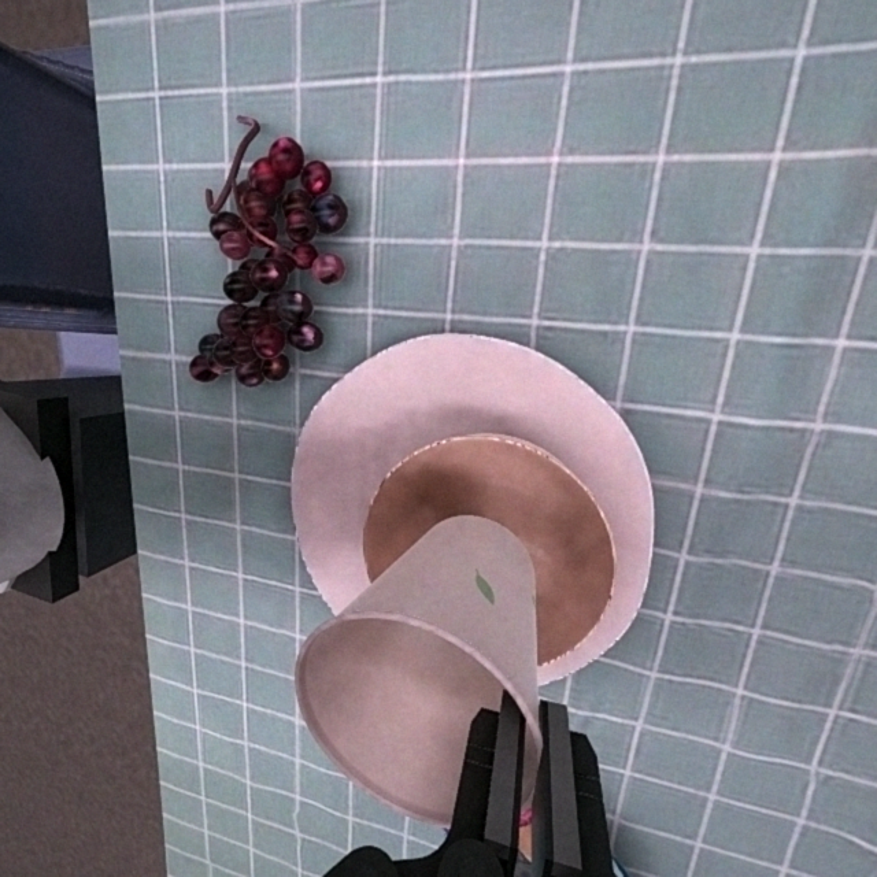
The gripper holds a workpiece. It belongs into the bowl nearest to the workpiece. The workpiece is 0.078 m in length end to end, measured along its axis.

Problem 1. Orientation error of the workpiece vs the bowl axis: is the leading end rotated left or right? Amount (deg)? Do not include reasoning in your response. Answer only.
Right, 3 degrees
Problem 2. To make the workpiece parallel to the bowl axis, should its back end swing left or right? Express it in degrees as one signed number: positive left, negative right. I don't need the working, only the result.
-3
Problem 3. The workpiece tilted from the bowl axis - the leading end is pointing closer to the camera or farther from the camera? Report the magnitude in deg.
Closer, 6 degrees
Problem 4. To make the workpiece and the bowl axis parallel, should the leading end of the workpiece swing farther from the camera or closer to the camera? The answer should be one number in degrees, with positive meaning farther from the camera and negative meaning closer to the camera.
6
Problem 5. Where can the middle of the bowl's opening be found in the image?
(480, 560)
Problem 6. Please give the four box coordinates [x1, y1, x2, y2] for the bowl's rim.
[364, 439, 613, 670]
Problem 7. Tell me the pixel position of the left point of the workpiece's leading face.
(423, 545)
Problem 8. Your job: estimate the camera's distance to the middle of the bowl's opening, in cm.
19.9 cm
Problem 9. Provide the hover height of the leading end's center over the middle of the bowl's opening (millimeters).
7.0 mm
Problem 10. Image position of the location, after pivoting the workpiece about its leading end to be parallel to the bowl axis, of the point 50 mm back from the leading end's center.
(452, 641)
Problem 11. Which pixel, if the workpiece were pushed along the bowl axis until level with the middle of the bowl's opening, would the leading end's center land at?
(478, 558)
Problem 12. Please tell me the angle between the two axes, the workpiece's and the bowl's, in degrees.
7 degrees
